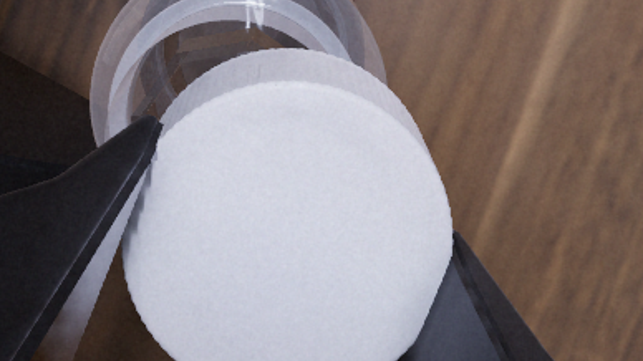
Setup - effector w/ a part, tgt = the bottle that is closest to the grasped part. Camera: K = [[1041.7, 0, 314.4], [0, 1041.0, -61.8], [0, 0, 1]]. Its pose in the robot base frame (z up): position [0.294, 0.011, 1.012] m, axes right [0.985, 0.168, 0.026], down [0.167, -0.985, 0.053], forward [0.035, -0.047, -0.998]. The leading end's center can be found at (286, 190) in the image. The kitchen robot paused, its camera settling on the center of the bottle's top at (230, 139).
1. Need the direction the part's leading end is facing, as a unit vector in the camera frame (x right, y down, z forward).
[-0.03, -0.10, 0.99]
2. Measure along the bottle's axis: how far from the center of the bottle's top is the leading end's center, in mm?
Can't tell exactly from nearly end-on: roughly 0 to 8 mm. A side view would settle it.
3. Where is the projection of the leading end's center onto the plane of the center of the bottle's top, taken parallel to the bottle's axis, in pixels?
(286, 182)
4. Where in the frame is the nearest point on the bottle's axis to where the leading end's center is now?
(229, 145)
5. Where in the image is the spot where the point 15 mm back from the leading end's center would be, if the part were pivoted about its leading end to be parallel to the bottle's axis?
(286, 229)
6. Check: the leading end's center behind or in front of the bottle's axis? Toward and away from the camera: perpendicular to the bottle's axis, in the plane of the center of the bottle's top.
Behind
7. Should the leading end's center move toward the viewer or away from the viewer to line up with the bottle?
Toward
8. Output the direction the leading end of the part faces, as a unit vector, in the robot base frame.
[-0.02, 0.04, -1.00]
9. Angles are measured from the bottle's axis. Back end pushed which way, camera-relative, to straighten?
Toward the camera.
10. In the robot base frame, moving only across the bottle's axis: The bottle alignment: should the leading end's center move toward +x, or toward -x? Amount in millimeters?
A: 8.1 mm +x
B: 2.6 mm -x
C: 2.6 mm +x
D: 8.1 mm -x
D
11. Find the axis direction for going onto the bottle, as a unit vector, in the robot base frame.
[0.00, 0.00, -1.00]
